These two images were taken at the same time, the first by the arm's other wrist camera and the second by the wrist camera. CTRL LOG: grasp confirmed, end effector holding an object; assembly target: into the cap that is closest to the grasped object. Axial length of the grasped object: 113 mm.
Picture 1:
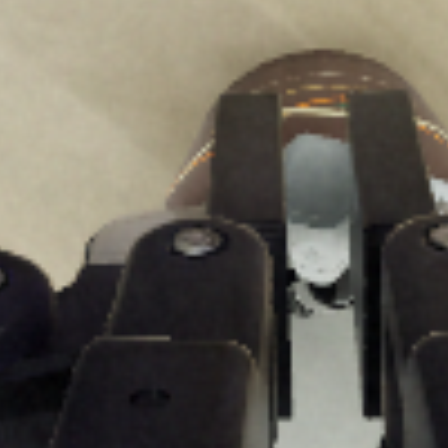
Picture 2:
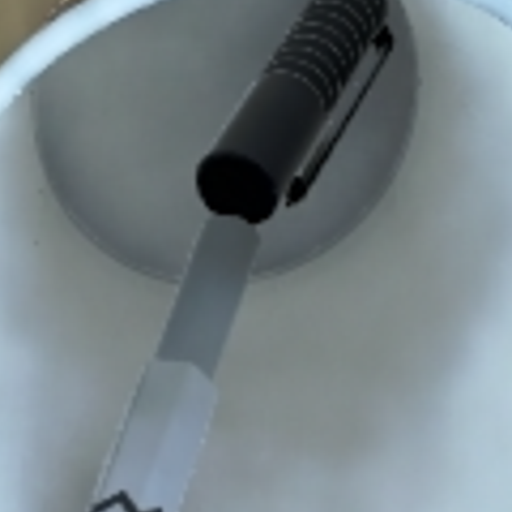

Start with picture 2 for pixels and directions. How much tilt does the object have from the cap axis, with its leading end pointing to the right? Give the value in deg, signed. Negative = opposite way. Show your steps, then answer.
Leading end at [229, 239]
30 mm back along its center line: [170, 405]
If it were straight, that would be at [140, 384]
The difference has a component of 36.4 px to the right
At about 7.62 px/mm, that's 36.4 / 7.62 = 4.8 mm
Its back end leans asin(4.8 / 30) = 9° that way, so its leading end points to the left
Answer: -9
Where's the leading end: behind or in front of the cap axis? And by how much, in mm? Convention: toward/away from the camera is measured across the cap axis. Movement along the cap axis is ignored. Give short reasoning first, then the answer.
Leading end at [229, 239], cap at [235, 189]
Gap along the axis ≈ 4.5 mm
Pushed straight in, it lands at [242, 218]
Its miss has a component of 20.8 px away from the viewer
Scale that way ≈ 5.48 px/mm
Offset = 20.8 / 5.48 = 3.8 mm
Answer: behind, 3.8 mm
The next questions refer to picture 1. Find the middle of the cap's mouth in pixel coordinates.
[337, 277]
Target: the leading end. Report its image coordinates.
[321, 261]
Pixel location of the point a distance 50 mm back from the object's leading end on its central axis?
[320, 236]
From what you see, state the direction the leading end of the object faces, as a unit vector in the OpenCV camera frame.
[0.03, 0.14, 0.99]
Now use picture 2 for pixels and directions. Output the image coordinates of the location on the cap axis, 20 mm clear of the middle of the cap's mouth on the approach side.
[177, 282]
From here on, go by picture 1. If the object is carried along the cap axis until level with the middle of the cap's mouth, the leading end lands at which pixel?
[317, 263]
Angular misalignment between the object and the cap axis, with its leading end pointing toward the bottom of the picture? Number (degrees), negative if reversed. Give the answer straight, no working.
-1
